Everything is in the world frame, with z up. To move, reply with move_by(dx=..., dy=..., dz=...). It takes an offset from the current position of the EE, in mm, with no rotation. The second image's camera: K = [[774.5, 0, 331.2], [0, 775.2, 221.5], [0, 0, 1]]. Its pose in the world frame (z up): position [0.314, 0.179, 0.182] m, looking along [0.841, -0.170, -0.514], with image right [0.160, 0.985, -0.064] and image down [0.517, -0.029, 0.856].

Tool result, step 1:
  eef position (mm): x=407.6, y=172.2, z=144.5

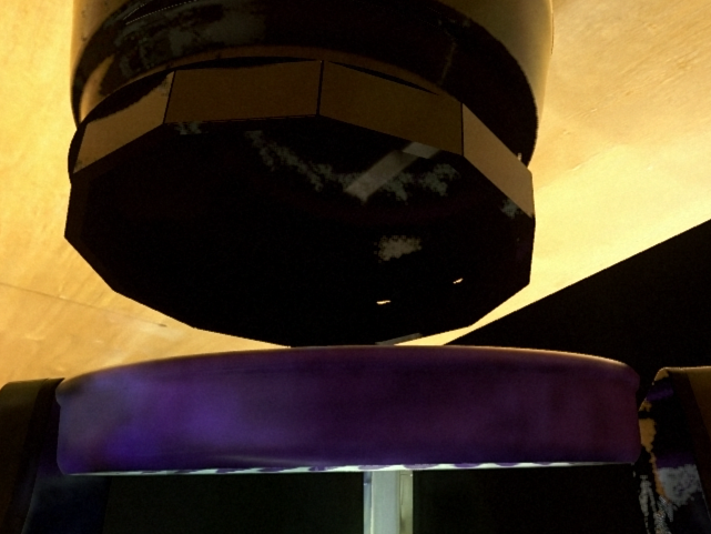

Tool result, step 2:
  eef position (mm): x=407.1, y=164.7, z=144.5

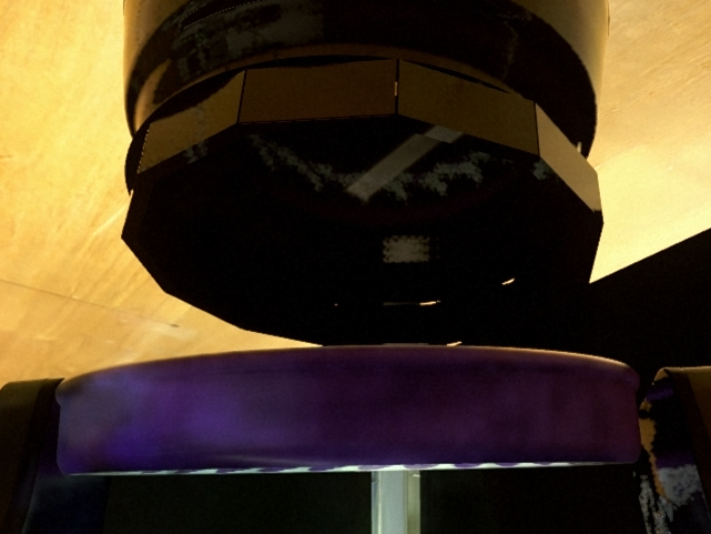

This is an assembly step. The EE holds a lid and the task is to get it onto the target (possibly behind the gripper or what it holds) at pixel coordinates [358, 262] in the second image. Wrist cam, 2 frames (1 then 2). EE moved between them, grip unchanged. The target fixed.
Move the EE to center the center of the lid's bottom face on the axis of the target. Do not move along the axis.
move_by(dx=-2.7, dy=1.1, dz=0.0)
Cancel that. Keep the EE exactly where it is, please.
move_by(dx=0.0, dy=0.0, dz=0.0)
